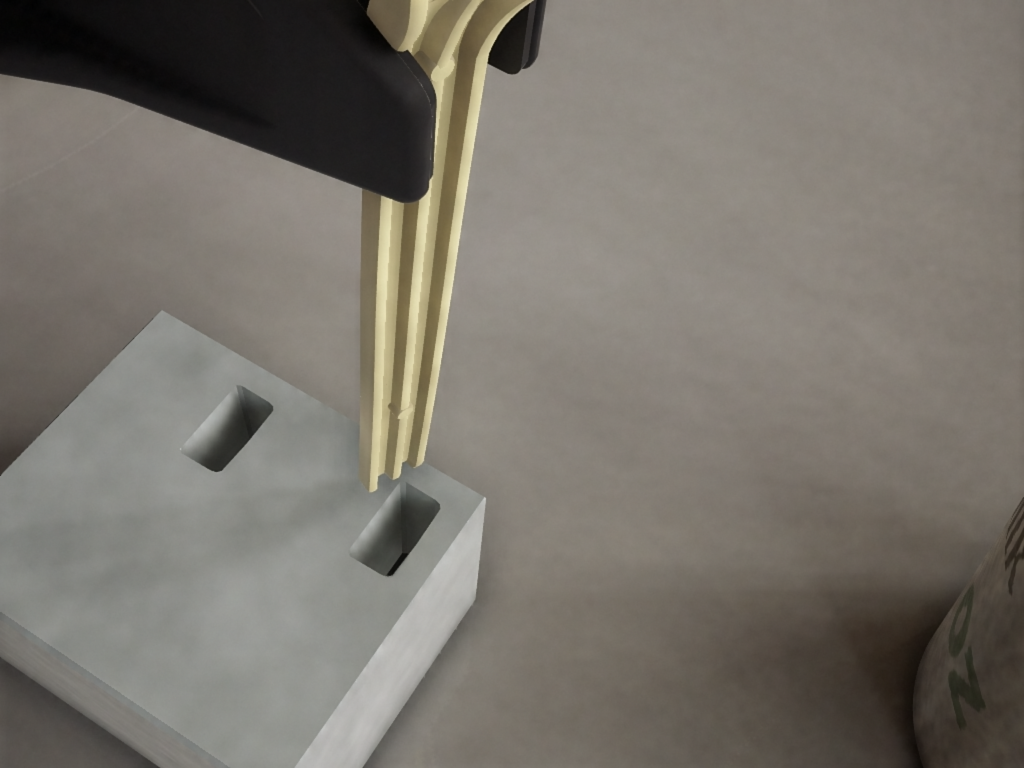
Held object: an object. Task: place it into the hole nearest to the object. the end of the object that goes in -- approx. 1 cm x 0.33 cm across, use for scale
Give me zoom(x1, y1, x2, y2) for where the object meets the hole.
zoom(230, 270, 560, 600)
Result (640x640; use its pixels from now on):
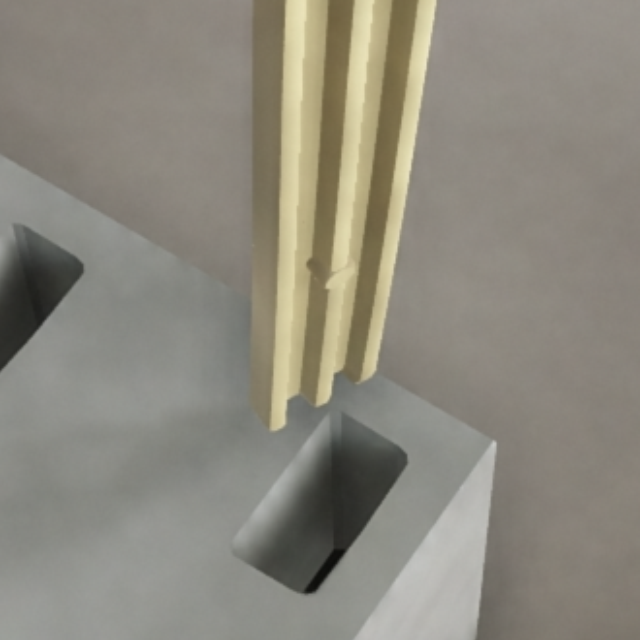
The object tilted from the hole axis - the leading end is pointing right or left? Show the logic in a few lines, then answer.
Leading end at (312, 391)
30 mm back along its center line: (332, 206)
If it were straight, that would be at (303, 172)
The difference has a component of 28.1 px right
At about 15.8 px/mm, that's 28.1 / 15.8 = 1.8 mm
Its upper end leans asin(1.8 / 30) = 3° that way, so its leading end points left
=> Left
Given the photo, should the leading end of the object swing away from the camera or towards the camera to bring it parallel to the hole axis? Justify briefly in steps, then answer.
Leading end at (312, 391)
30 mm back along its center line: (332, 206)
If it were straight, that would be at (303, 172)
The difference has a component of 33.7 px towards the camera
At about 13.23 px/mm, that's 33.7 / 13.23 = 2.5 mm
Its upper end leans asin(2.5 / 30) = 5° that way, so its leading end points away from the camera
=> Towards
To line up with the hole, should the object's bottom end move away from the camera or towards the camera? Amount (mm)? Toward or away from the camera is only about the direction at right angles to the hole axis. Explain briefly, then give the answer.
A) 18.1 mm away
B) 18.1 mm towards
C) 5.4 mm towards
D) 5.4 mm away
Leading end at (312, 391), hole at (322, 502)
Gap along the axis ≈ 8.0 mm
Pushed straight in, it lands at (314, 439)
Its miss has a component of 63.3 px away from the camera
Scale that way ≈ 11.73 px/mm
Offset = 63.3 / 11.73 = 5.4 mm
=> C
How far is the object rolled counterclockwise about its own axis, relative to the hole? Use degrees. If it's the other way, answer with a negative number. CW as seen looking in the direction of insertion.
-24
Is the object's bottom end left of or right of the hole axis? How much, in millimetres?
0.4 mm left
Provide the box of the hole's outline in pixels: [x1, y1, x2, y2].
[224, 406, 416, 602]
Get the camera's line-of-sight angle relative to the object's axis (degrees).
23
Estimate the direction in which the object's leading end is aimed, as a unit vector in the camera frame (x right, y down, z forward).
[-0.13, 0.46, 0.88]
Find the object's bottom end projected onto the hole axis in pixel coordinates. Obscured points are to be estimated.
(320, 456)
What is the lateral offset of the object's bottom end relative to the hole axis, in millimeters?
5.4
